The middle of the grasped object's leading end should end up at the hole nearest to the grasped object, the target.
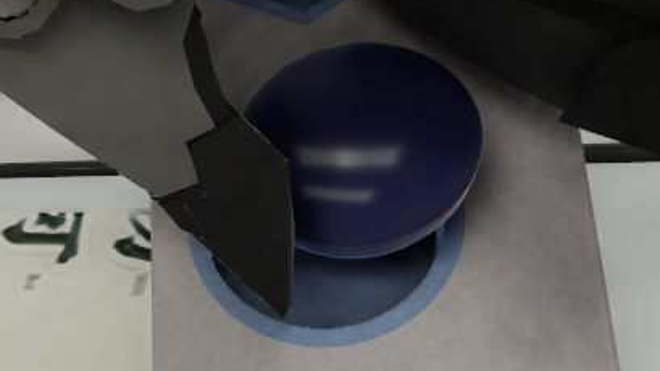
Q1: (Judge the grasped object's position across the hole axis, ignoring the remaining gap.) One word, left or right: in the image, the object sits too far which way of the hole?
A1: right
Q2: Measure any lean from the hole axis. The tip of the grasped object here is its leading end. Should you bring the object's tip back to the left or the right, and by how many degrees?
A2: The left, 2°
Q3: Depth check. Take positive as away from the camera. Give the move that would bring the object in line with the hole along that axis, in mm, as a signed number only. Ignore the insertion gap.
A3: -5.9
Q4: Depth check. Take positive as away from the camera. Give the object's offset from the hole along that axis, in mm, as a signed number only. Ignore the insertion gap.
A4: +5.9
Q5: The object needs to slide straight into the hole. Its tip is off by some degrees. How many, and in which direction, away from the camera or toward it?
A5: 8 degrees, toward the camera.
